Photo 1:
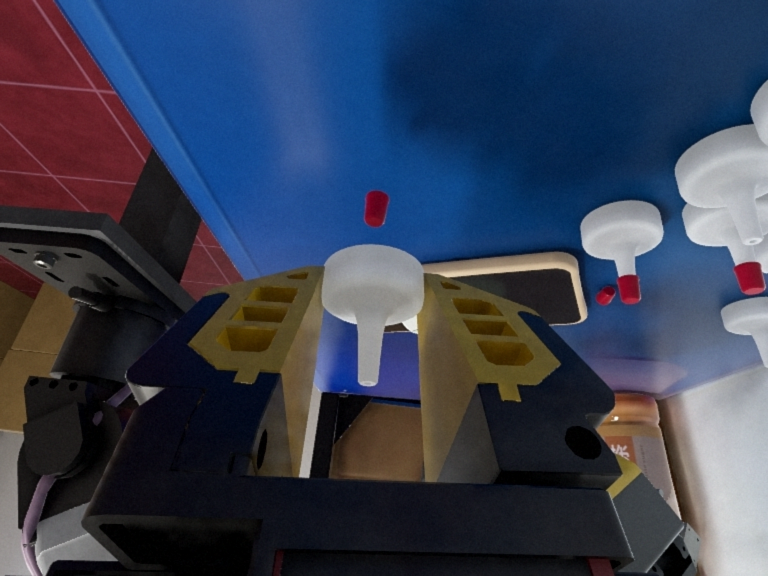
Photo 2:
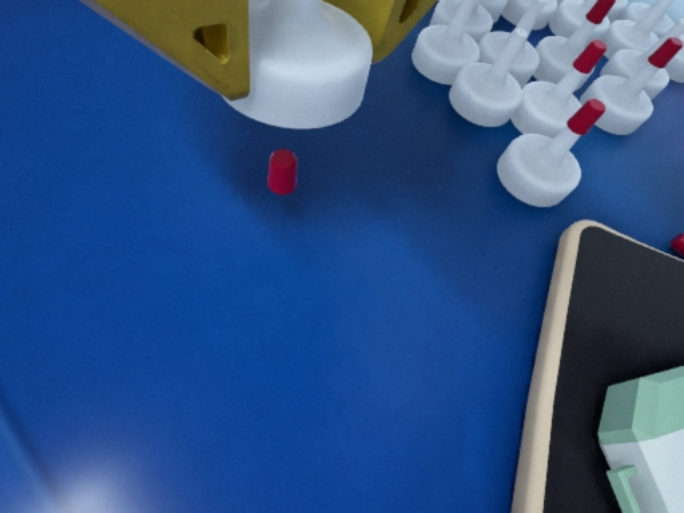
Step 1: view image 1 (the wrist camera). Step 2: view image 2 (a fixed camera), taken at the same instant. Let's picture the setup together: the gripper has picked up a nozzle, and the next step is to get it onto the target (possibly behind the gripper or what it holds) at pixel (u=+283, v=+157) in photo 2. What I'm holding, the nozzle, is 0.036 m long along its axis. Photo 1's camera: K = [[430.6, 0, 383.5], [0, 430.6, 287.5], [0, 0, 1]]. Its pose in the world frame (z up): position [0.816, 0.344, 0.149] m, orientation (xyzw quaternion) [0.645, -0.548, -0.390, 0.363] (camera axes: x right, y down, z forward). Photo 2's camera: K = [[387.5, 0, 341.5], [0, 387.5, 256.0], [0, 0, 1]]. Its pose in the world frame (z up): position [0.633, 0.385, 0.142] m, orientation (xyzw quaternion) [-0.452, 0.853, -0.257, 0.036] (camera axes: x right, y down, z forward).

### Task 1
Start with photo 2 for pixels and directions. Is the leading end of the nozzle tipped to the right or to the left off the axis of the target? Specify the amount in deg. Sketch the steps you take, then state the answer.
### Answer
Leading end at [290, 81]
10 mm back along its center line: [293, 34]
If it were straight, that would be at [293, 37]
The difference has a component of 0.0 px to the left
At about 5.16 px/mm, that's 0.0 / 5.16 = 0.0 mm
Its tail end leans asin(0.0 / 10) = 0° that way
So: 0°
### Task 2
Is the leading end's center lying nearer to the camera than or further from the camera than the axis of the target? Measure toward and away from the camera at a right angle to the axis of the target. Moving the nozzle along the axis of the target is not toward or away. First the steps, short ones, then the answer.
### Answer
Photo 2: leading end at [290, 81], target at [283, 157]
Photo 1: leading end at [373, 274], target at [374, 222]
Let g be the gap along the axis, d the offset away from photo 2's camera, and s the offset to the right in photo 2
s ≈ 0.6 mm
In photo 2 it looks 16.1 mm out along the axis: 0.67 g + 0.74 d = 16.1
In photo 1 it looks 16.1 mm out along the axis: 0.83 g - 0.46 d + 0.32 s = 16.1
Solving: g = 20.8 mm, d = 2.9 mm
So: Further
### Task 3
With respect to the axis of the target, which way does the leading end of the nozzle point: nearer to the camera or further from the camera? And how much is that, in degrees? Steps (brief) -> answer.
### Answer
If it were straight, the nozzle would be seen about 52° from end-on
It's seen about 58° from end-on
Its tail end leans 58 - 52 = 6° further from the camera, so its leading end points nearer to the camera
So: 6° nearer
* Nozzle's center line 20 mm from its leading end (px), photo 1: [370, 331]
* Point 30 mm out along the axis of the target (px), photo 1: [363, 301]
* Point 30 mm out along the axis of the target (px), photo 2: [290, 50]
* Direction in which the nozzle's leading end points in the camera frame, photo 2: [-0.17, 0.56, 0.81]
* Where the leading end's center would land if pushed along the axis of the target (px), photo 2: [286, 149]
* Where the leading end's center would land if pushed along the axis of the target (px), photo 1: [380, 220]
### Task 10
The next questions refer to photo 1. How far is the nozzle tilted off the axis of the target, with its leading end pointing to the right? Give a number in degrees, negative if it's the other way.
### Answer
-4
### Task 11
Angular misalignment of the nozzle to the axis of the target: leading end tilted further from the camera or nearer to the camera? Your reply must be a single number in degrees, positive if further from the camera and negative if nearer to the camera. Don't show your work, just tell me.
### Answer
5
